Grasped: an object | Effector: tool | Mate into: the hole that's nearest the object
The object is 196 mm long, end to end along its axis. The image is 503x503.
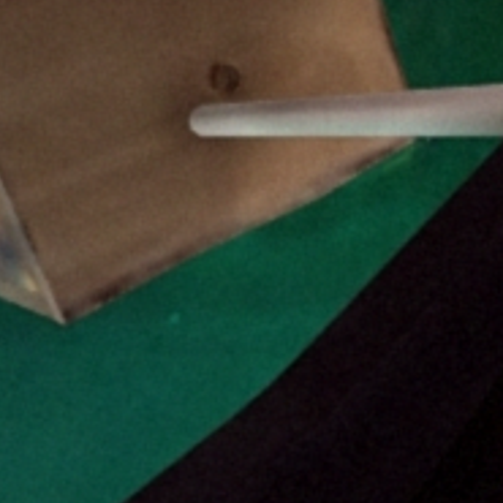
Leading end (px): [203, 120]
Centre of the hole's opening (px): [227, 78]
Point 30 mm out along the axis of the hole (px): [327, 77]
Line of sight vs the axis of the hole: 26°
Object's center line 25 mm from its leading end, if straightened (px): [284, 125]
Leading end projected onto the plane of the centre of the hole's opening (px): [194, 119]
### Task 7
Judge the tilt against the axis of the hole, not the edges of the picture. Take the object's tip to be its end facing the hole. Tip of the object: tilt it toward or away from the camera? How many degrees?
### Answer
Toward, 5°
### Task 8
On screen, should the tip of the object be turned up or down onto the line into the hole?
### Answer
up
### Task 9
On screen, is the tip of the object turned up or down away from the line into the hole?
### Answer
down
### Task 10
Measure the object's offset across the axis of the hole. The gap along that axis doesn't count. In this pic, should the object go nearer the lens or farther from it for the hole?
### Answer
Farther
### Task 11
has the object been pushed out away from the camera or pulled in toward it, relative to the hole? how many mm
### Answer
pulled in toward the camera, 5.5 mm
